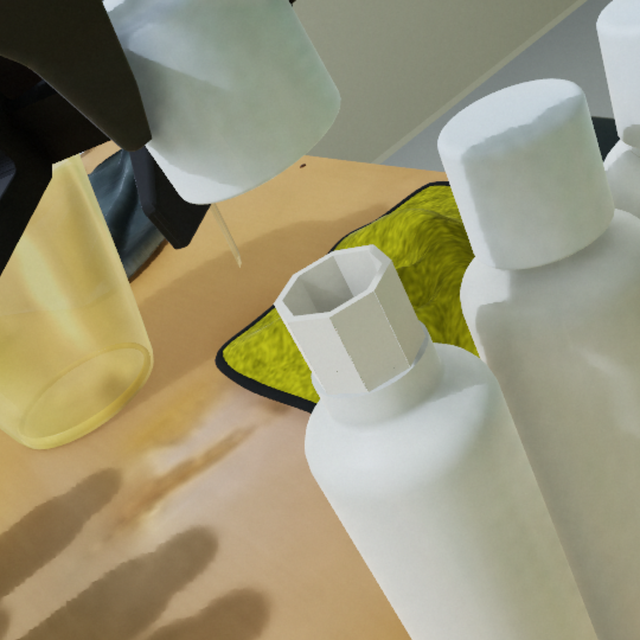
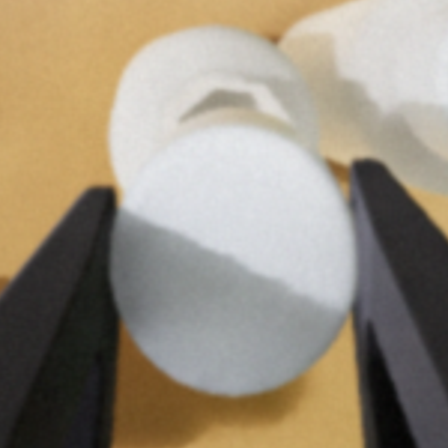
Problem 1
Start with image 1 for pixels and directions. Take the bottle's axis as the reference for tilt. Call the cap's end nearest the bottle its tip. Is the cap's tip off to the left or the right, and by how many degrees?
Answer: The right, 5°
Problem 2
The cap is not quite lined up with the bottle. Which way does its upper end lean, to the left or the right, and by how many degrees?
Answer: To the left, 5°
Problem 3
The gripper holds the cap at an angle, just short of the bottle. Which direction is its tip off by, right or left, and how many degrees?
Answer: Right, 5 degrees
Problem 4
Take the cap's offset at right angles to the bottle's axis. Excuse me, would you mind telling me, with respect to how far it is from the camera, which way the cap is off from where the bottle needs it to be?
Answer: Too near the camera
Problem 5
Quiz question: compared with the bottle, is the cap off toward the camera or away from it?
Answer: Toward it
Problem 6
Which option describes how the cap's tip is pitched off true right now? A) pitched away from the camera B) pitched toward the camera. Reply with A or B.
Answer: A
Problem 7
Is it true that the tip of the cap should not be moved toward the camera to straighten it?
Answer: No
